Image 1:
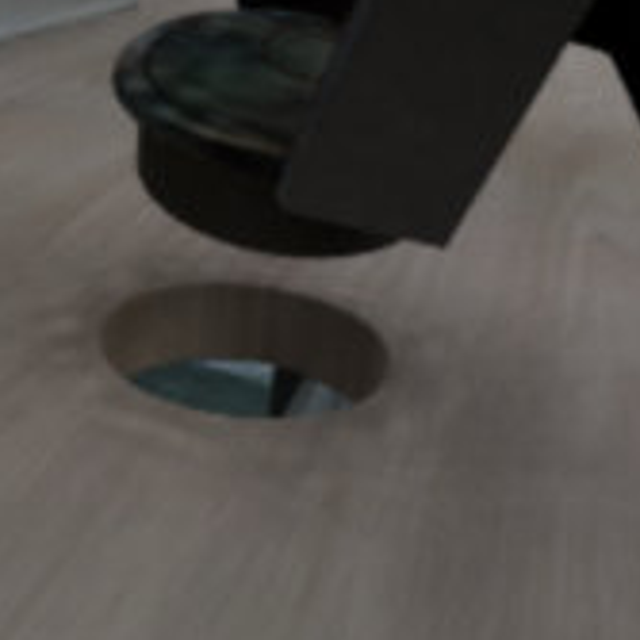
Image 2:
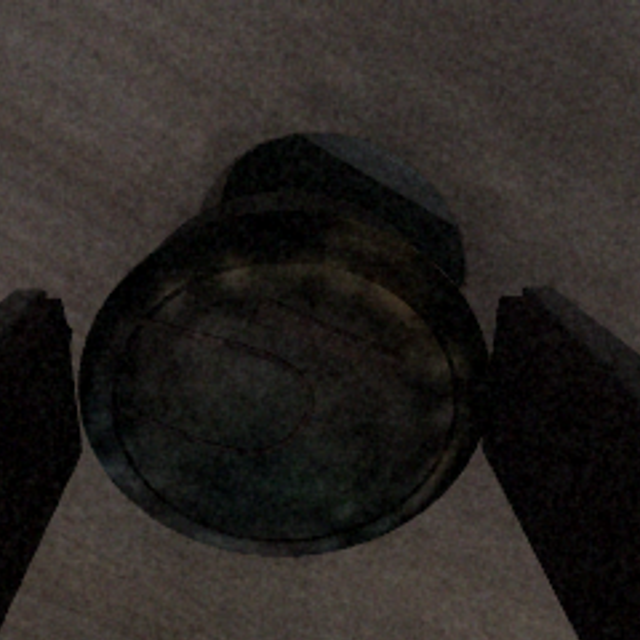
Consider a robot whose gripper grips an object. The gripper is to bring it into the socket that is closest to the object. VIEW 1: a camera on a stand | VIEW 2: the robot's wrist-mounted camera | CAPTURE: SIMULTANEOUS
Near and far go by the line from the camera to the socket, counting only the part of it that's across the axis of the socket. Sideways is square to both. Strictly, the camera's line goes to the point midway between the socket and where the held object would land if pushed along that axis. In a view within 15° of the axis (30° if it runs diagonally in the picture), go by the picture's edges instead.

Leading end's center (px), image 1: (285, 169)
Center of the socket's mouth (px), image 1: (245, 339)
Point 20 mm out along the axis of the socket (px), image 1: (259, 216)
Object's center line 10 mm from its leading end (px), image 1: (297, 108)
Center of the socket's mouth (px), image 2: (323, 279)
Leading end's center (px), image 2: (286, 348)
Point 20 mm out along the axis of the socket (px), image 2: (295, 339)
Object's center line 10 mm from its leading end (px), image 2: (287, 390)
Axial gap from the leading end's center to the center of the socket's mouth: 27.5 mm
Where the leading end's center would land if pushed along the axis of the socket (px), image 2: (327, 263)
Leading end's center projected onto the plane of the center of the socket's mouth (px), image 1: (263, 341)
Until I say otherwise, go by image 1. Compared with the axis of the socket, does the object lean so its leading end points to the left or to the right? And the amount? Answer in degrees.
2° left
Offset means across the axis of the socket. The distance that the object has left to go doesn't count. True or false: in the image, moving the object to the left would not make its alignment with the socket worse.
True
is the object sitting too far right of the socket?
yes
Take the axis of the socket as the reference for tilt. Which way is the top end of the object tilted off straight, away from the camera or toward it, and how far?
Toward the camera, 15 degrees
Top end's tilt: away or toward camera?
toward
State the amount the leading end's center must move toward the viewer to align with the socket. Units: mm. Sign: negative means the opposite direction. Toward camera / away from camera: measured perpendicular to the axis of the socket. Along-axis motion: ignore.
+0.1
